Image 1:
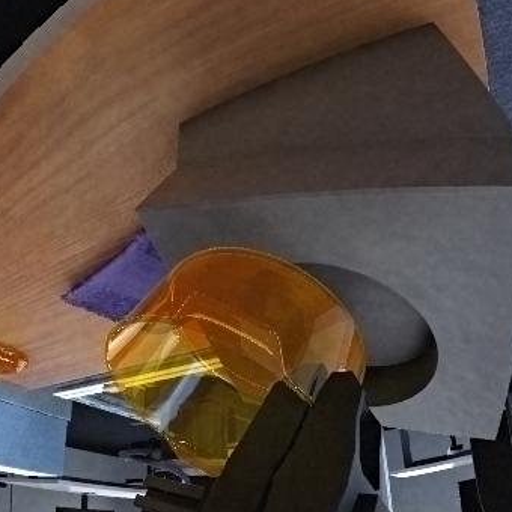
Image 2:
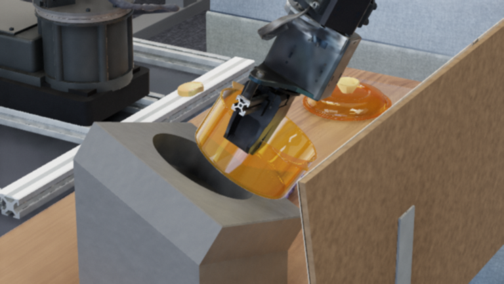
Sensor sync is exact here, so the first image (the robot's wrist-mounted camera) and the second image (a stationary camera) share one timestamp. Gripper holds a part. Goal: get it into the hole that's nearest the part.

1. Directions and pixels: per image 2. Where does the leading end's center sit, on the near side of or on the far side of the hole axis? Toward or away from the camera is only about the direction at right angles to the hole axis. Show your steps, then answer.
Image 2: leading end at (239, 165), hole at (203, 165)
Image 1: leading end at (261, 336), hole at (330, 346)
Let g be the gap along the axis, d the offset away from image 2's camera, and s the offset to the right in image 2
s ≈ 22.4 mm
In image 2 it looks 14.0 mm out along the axis: 0.95 g + 0.31 d = 14.0
In image 1 it looks -25.3 mm across the axis (right is positive): -0.66 d - 0.75 s = -25.3
Solving: g = 10.5 mm, d = 12.9 mm
So: Far side
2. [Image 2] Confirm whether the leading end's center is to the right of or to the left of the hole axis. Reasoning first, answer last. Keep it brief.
Leading end at (239, 165), hole at (203, 165)
Gap along the axis ≈ 10.7 mm
Pushed straight in, it lands at (232, 177)
Its miss has a component of 30.9 px right
Scale that way ≈ 1.38 px/mm
Offset = 30.9 / 1.38 = 22.4 mm
So: Right
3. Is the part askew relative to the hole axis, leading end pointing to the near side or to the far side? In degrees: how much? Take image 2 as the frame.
Far side, 2°
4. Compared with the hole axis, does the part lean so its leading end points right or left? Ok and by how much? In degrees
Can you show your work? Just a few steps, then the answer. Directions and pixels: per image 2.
Leading end at (239, 165)
10 mm back along its center line: (247, 154)
If it were straight, that would be at (246, 153)
The difference has a component of 1.1 px right
At about 1.38 px/mm, that's 1.1 / 1.38 = 0.8 mm
Its tail end leans asin(0.8 / 10) = 5° that way, so its leading end points left
So: Left, 5°
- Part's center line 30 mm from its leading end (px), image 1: (223, 397)
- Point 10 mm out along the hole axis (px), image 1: (323, 366)
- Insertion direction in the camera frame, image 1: [0.42, -0.69, 0.59]
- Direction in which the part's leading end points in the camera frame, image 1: [0.45, -0.62, 0.64]
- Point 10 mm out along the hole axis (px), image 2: (210, 154)
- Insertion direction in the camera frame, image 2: [-0.50, 0.82, 0.28]
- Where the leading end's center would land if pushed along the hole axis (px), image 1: (271, 315)
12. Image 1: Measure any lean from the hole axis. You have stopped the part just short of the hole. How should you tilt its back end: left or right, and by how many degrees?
Right, 2°
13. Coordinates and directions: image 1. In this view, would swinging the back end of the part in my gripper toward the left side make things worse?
Yes
